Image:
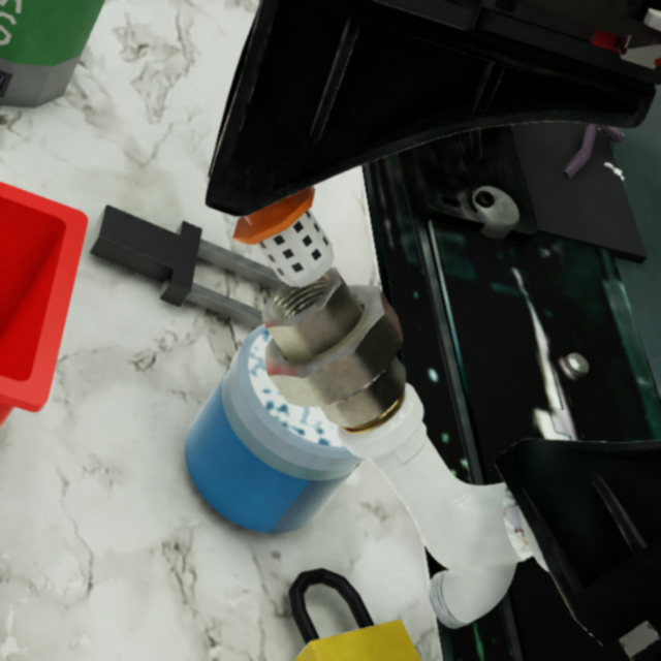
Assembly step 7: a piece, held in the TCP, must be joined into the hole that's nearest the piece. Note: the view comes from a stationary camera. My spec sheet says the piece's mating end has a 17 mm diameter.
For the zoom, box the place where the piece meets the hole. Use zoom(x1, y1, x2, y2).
zoom(230, 160, 410, 340)
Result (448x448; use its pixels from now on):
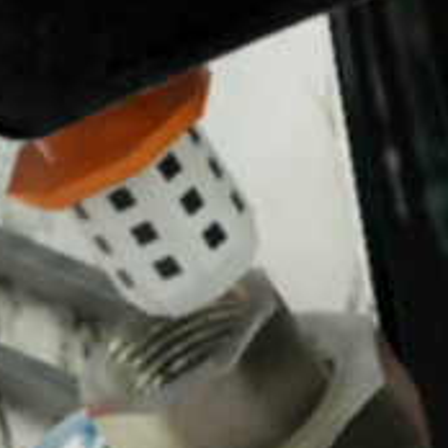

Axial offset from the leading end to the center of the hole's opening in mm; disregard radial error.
4 mm

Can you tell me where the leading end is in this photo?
(205, 279)

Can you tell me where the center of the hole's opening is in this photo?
(172, 336)

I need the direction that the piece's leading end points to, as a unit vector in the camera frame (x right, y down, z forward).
[0.51, 0.76, 0.41]

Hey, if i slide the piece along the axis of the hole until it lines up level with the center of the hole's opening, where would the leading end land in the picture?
(221, 302)

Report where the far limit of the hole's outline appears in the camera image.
(152, 307)

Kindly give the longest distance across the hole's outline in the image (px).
161

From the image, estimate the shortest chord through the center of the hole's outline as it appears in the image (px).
71

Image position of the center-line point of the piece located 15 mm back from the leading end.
(139, 178)

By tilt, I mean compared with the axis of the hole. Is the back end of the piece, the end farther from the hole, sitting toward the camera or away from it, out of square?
Away from it
